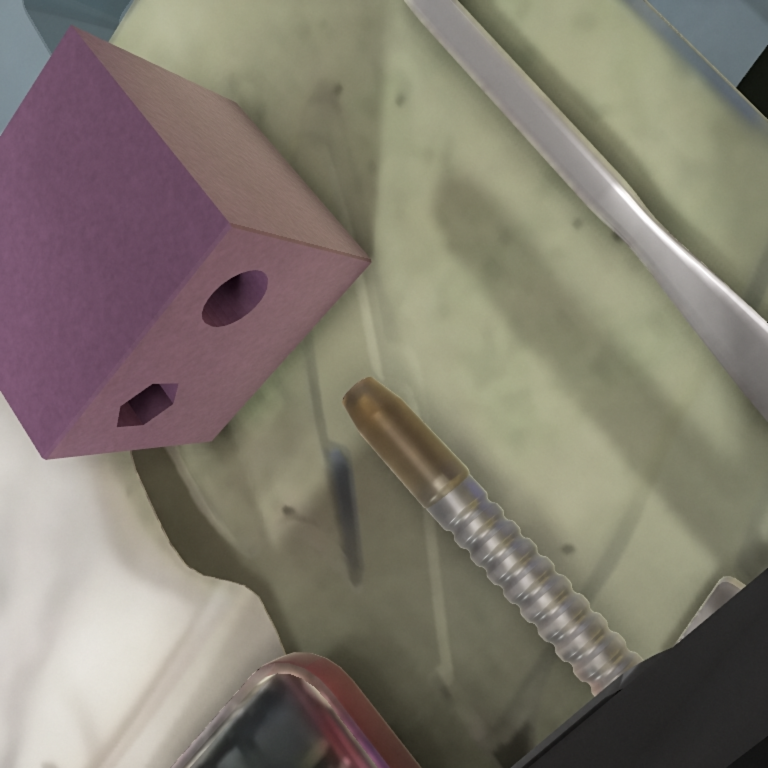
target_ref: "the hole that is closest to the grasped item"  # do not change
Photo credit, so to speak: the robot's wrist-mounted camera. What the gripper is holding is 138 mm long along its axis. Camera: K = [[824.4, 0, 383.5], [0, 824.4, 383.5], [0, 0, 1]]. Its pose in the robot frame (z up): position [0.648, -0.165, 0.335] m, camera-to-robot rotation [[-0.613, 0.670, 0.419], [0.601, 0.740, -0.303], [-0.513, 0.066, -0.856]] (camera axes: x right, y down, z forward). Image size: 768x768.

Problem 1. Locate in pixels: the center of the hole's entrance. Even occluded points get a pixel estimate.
(236, 299)
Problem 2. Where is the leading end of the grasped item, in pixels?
(355, 388)
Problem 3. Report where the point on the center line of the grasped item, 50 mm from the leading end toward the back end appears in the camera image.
(605, 664)
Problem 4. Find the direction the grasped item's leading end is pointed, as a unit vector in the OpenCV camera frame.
[-0.65, -0.71, 0.27]
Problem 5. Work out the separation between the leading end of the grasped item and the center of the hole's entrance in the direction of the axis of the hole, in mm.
22 mm
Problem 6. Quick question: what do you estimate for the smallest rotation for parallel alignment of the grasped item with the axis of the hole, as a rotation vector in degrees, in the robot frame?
[3, 0, -2]
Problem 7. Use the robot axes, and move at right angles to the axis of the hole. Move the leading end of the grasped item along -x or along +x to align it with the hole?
+x
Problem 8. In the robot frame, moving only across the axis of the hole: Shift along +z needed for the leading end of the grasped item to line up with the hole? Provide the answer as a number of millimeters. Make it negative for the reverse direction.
5
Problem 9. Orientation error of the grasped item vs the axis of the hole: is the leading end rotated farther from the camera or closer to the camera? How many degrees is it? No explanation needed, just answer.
closer, 1°
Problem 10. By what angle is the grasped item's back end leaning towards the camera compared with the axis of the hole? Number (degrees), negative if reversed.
-1
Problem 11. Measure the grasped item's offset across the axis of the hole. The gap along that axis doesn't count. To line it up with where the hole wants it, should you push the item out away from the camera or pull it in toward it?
Pull in
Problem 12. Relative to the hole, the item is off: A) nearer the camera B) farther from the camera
B
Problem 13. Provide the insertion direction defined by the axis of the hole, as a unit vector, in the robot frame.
[0.00, -1.00, 0.00]
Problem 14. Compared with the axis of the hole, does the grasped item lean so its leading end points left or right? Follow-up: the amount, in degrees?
left, 4°
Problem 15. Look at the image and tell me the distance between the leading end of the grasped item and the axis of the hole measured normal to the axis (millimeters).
6 mm
